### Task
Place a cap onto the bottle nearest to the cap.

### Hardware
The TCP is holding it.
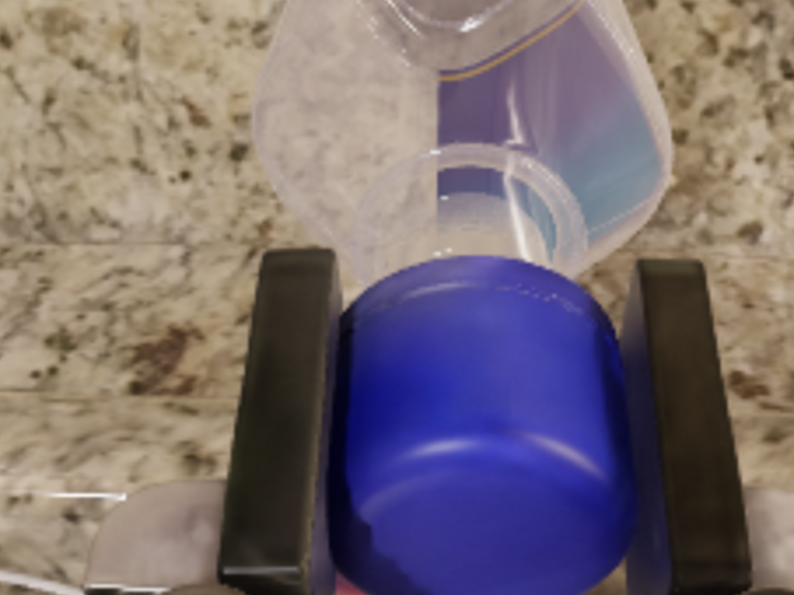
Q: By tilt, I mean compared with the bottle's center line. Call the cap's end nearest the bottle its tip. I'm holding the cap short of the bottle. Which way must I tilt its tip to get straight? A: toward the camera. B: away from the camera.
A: B

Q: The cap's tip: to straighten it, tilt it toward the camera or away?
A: Away, by 8°.

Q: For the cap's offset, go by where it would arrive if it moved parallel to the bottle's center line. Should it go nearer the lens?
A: No

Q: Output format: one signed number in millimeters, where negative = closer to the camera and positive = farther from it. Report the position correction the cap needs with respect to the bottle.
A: 11.5

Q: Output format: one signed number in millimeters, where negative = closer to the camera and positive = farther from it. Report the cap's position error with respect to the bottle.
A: -11.5
